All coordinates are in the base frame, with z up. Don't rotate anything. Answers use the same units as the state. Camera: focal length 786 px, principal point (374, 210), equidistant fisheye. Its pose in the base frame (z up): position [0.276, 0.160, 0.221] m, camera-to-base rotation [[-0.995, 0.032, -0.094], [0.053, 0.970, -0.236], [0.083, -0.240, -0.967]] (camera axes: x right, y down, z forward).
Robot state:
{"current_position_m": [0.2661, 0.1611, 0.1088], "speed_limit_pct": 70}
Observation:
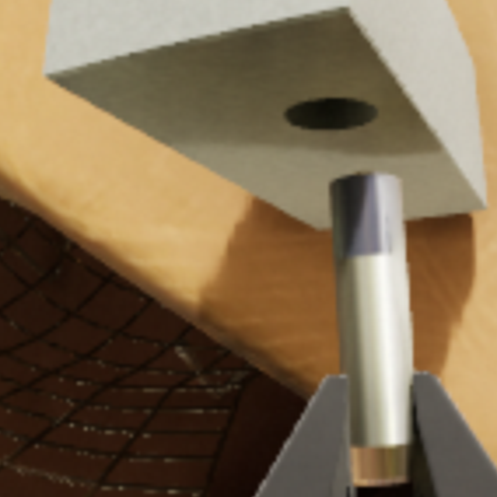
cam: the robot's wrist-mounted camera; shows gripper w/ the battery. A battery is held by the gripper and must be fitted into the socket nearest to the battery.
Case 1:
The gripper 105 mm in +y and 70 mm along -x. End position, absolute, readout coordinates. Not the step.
[0.1961, 0.2661, 0.1088]
